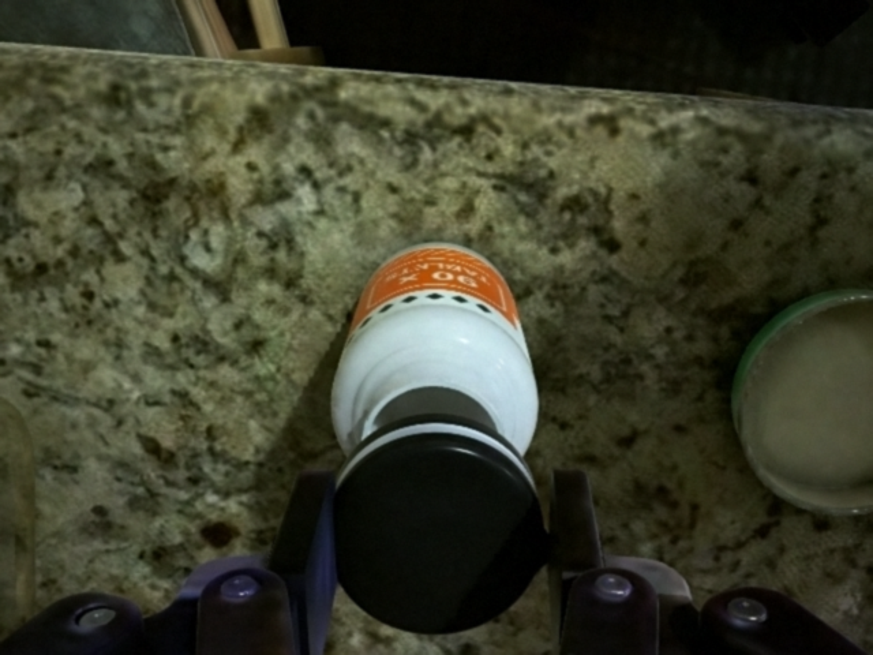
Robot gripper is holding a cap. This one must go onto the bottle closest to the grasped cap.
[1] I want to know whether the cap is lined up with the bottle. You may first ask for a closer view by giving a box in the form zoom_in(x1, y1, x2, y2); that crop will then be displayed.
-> zoom_in(260, 255, 660, 655)
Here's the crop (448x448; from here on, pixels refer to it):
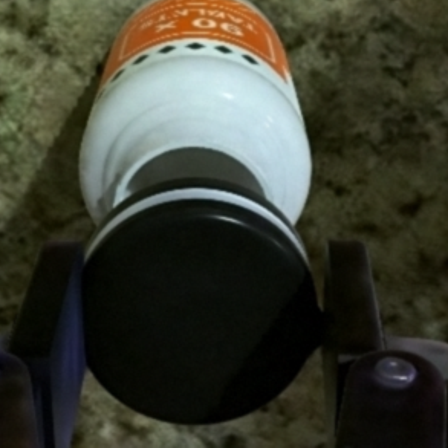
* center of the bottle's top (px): (193, 217)
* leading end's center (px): (195, 283)
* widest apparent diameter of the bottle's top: 163 px
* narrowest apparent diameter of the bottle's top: 148 px
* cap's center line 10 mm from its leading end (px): (195, 311)
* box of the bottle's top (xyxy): [112, 140, 275, 290]
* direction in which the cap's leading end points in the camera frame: [-0.01, -0.28, 0.96]
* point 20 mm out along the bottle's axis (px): (192, 263)
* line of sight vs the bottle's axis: 24°
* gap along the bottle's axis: 22.9 mm
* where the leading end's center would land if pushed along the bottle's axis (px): (196, 228)
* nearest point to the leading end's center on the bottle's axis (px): (192, 271)

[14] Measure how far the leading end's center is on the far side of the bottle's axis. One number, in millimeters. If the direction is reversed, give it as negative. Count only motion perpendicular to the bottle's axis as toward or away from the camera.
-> 2.3

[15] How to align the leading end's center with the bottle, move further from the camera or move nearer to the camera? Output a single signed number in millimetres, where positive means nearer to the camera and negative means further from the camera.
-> 2.3

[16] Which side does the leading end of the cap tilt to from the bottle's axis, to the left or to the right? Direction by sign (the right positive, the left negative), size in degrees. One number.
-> -1
